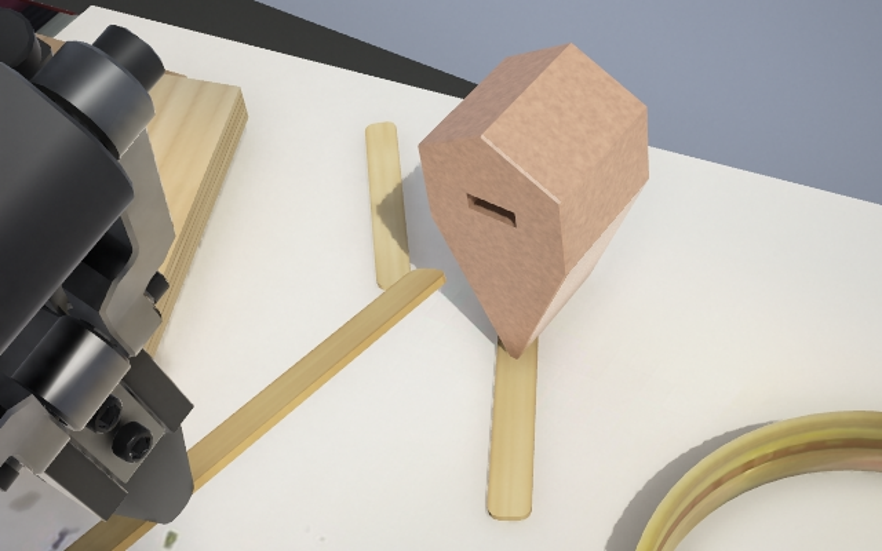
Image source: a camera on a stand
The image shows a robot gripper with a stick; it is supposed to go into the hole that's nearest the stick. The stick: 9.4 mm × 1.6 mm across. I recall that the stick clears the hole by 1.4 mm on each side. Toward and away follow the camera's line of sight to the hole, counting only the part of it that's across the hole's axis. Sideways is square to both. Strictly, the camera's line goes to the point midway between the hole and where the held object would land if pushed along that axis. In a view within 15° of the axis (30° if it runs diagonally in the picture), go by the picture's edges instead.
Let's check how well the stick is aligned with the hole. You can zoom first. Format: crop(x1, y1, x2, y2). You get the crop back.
crop(330, 110, 600, 380)
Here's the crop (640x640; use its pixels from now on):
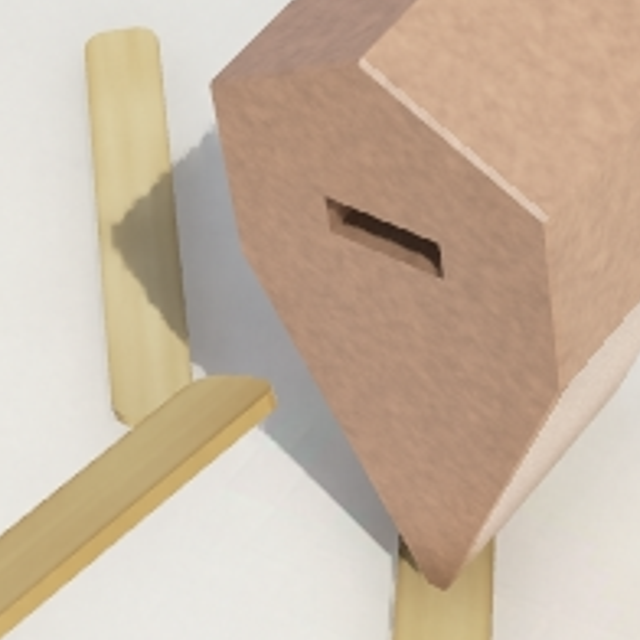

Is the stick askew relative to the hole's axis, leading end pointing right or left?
right

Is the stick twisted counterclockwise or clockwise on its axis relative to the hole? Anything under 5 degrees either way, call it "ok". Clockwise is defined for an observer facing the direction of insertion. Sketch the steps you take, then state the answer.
Across its leading end, its midline runs from (242, 376) to (248, 393)
Matched to the hole, that would run from (245, 376) to (245, 392)
So it's rolled about 20° counterclockwise
Answer: counterclockwise

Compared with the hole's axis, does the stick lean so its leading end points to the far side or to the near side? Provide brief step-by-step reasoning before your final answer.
If it were straight, the stick would be seen about 61° from end-on
It's seen about 53° from end-on
Its tail end leans 61 - 53 = 8° to the near side, so its leading end points to the far side
Answer: far side
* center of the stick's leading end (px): (245, 384)
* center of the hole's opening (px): (384, 237)
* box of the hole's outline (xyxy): [324, 196, 443, 279]
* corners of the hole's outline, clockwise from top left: (324, 196), (439, 243), (443, 279), (330, 231)
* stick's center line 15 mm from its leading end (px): (131, 478)
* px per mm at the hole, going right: 11.5
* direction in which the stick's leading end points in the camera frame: [0.61, -0.51, 0.61]
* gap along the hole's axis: 20.0 mm
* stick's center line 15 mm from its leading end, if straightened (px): (136, 502)
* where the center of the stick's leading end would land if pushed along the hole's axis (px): (382, 236)
